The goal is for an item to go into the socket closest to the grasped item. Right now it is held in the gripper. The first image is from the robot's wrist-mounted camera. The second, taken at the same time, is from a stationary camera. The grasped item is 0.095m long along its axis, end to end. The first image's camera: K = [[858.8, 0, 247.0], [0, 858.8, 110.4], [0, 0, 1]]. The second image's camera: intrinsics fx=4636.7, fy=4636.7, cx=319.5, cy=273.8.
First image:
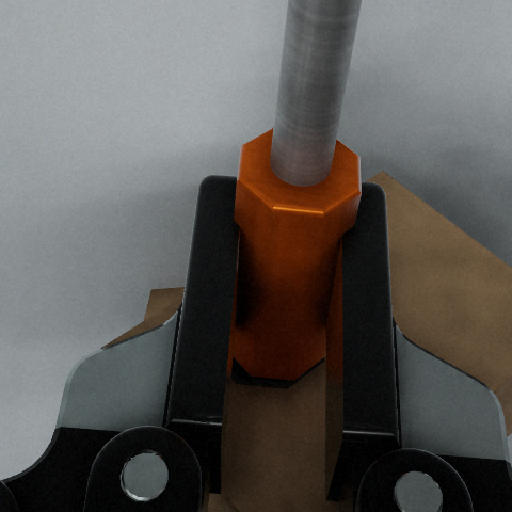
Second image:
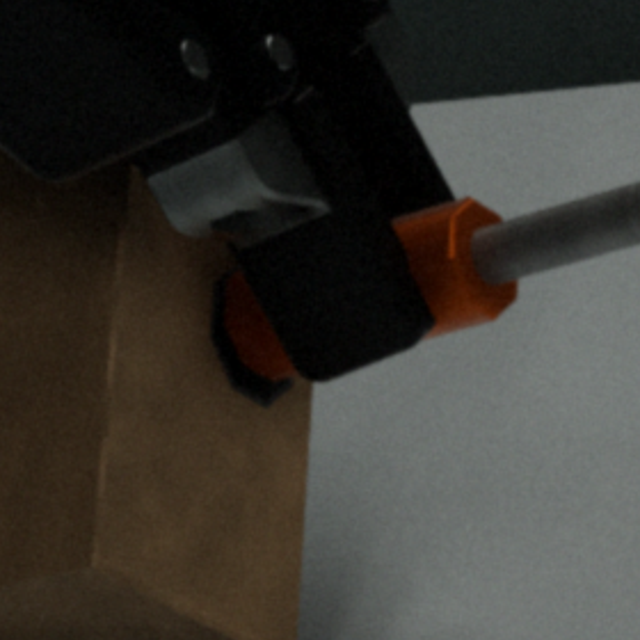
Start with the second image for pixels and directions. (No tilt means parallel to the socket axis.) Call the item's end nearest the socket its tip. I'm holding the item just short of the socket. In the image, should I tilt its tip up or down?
Up
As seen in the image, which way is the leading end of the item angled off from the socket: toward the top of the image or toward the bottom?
bottom
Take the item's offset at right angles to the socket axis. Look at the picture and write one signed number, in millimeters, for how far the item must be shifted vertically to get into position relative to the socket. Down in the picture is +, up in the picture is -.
+1.5 mm
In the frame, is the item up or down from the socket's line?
It's up from the line in the frame.
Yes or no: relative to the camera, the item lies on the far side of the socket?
No
